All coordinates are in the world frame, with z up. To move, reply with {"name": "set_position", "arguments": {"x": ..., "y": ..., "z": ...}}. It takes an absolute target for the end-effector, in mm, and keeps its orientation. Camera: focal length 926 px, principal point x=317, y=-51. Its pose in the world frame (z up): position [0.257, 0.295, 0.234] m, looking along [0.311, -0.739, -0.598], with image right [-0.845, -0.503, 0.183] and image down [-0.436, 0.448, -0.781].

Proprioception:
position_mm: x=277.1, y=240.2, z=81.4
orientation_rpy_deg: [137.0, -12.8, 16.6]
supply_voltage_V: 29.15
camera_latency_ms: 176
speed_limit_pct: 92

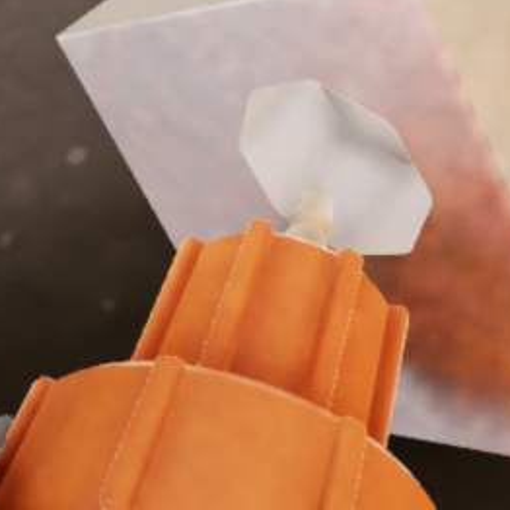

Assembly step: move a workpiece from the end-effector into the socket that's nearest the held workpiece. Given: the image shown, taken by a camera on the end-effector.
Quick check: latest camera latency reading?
176 ms
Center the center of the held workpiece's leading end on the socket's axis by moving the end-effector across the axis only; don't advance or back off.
{"name": "set_position", "arguments": {"x": 278.8, "y": 240.2, "z": 81.0}}
